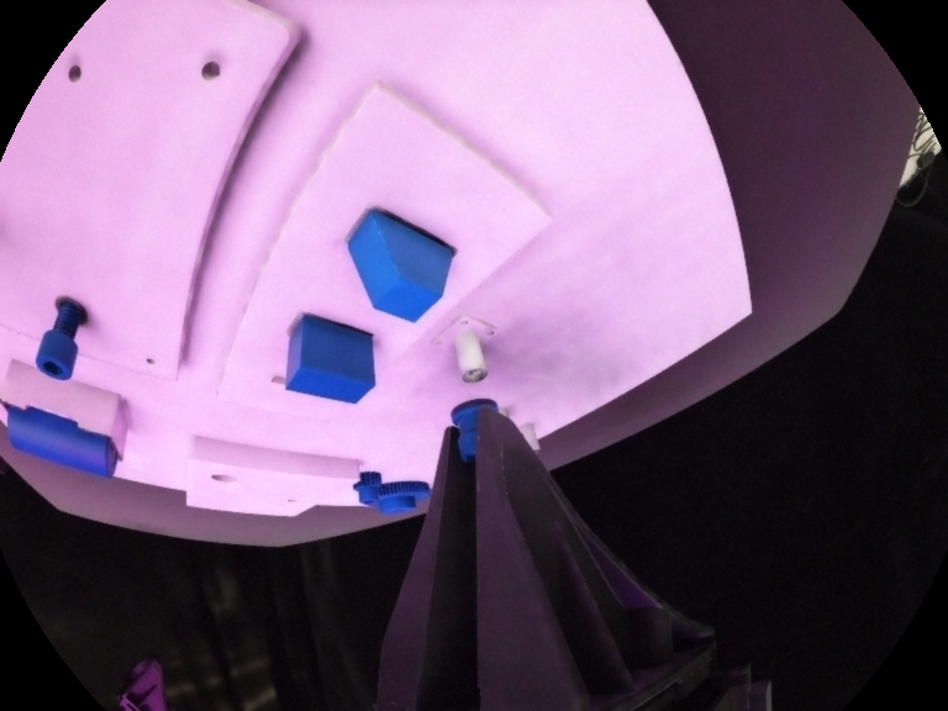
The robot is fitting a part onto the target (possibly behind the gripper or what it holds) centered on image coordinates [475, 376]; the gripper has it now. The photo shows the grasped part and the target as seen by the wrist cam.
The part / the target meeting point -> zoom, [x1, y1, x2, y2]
[400, 320, 530, 450]
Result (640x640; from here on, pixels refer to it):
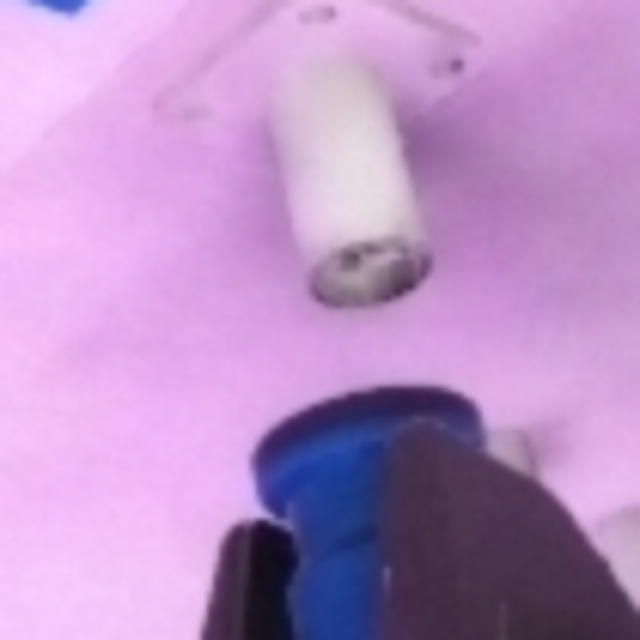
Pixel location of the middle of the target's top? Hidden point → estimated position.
[370, 278]
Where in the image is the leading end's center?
[364, 434]
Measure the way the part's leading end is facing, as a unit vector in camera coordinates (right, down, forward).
[-0.21, -0.84, 0.50]
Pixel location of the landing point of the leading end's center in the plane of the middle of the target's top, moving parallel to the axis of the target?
[324, 268]
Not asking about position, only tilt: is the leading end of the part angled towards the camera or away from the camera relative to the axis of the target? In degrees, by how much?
Towards, 1°
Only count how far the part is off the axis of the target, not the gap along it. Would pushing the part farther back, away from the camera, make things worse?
No
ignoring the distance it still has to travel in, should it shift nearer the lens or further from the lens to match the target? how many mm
further from the lens, 2.9 mm
